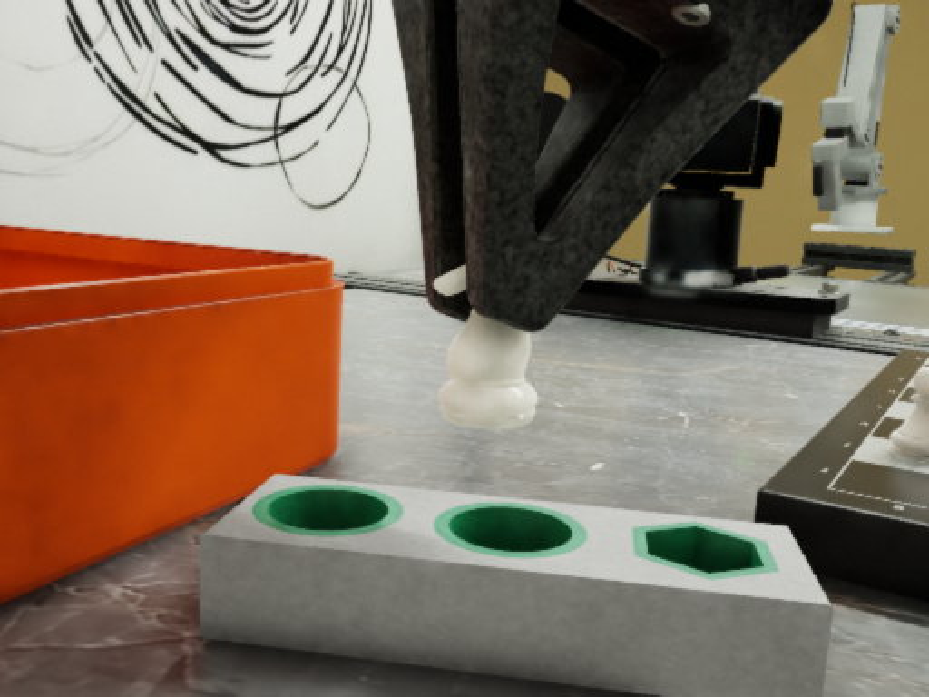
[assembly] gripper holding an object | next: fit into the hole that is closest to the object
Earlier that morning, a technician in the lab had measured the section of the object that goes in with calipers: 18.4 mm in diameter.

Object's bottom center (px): (487, 418)
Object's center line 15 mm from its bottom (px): (489, 338)
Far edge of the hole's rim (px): (510, 507)
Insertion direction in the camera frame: [-0.06, 0.98, 0.17]
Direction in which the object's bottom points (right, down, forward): [-0.03, 0.99, 0.16]

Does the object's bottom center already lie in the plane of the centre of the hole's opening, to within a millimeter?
No
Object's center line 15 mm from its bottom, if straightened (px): (492, 339)
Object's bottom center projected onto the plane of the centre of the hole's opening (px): (480, 527)

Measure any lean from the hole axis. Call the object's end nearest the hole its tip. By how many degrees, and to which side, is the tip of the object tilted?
2° to the right

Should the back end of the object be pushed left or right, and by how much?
Right, 2°

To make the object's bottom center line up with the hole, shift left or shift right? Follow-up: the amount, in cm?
Right, 0.6 cm

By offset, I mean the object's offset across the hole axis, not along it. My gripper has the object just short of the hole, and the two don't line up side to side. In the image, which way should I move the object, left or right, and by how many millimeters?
Right, 6 mm
